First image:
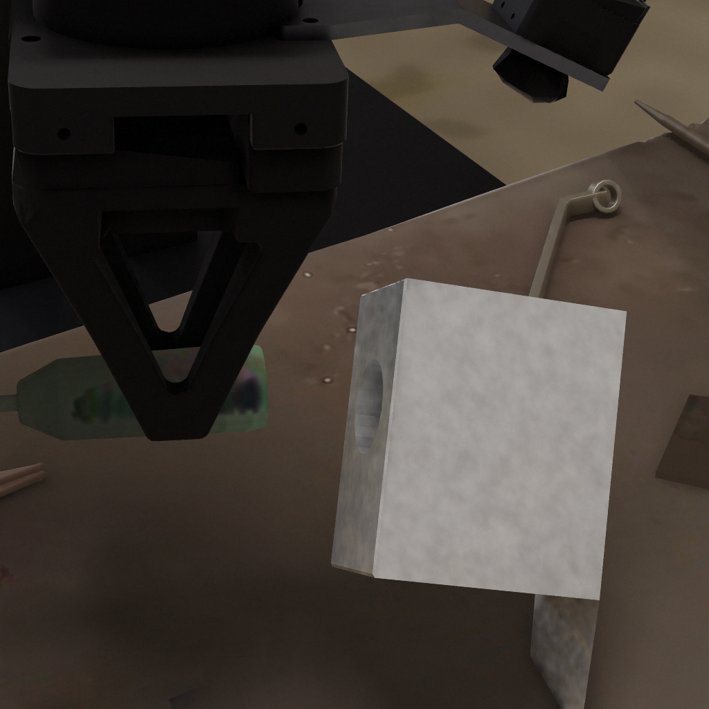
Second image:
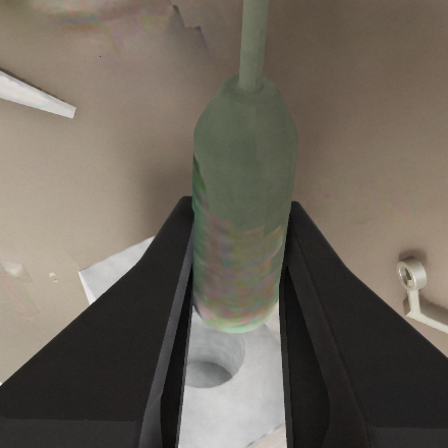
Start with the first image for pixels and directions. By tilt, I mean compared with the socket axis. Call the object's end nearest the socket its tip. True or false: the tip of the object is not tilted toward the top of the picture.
False
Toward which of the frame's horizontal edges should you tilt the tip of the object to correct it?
Toward the bottom edge
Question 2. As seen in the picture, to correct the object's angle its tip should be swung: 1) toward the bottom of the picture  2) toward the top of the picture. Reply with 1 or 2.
1
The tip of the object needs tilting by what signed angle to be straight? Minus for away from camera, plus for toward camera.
-6°
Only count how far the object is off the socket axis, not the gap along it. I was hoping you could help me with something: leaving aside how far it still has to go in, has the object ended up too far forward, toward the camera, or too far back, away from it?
back
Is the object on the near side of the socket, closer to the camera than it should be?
No
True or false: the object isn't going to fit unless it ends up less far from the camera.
True
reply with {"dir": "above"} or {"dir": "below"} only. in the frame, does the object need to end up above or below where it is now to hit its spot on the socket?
{"dir": "below"}
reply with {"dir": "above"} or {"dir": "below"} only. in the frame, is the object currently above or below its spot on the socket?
{"dir": "above"}
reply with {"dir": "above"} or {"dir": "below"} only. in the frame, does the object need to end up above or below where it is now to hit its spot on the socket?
{"dir": "below"}
